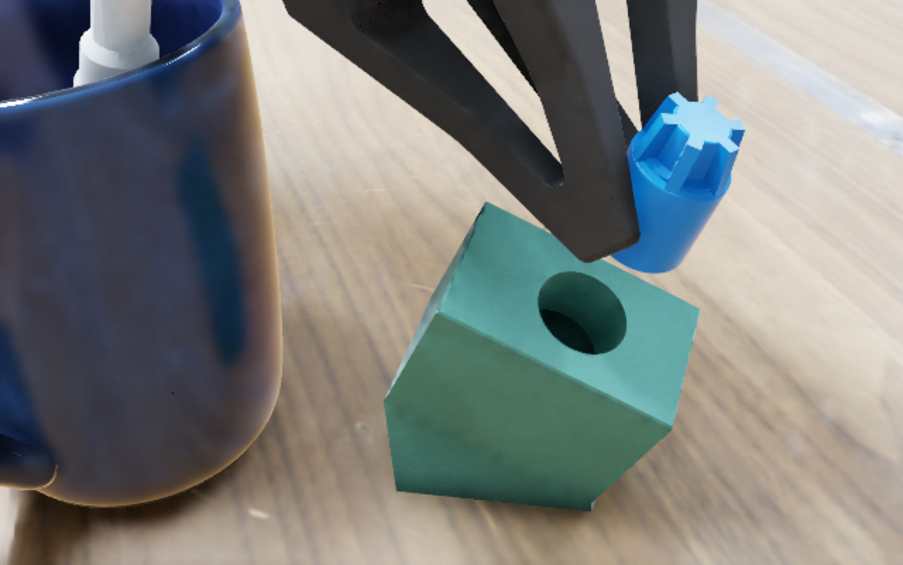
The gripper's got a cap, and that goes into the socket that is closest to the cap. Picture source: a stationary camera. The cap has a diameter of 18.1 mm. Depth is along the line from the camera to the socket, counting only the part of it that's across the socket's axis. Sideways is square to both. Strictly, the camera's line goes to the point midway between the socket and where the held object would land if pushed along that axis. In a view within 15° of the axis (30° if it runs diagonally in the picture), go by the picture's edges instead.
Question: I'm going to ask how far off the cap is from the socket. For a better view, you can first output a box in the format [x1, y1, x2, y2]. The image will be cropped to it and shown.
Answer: [460, 0, 880, 420]
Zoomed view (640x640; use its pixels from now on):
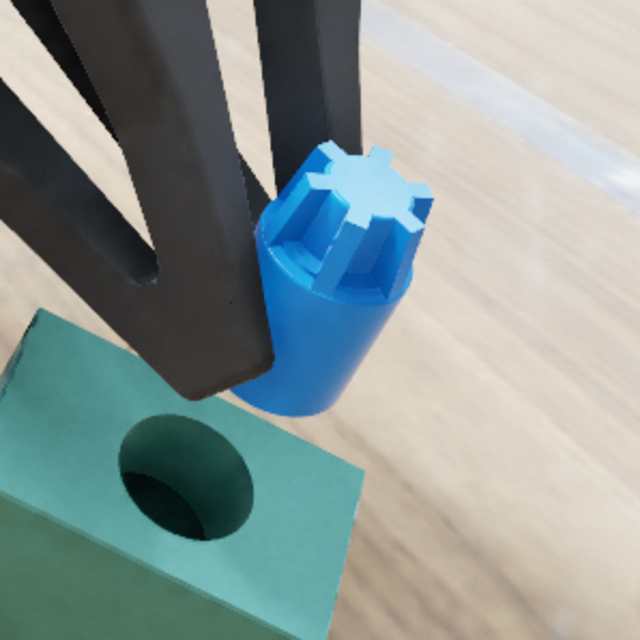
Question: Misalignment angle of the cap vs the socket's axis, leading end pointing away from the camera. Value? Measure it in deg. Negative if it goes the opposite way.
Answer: -1.6
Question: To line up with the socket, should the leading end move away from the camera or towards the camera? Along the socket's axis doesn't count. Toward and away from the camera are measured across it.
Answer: towards
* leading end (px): [274, 362]
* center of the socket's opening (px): [186, 476]
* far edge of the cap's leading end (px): [304, 323]
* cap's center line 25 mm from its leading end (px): [357, 210]
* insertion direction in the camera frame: [-0.32, 0.54, 0.78]
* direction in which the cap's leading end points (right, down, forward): [-0.23, 0.63, 0.74]
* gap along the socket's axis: 25.2 mm
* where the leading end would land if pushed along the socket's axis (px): [187, 471]
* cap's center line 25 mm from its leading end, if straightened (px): [378, 229]
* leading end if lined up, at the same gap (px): [273, 366]
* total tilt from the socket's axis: 7.4 degrees
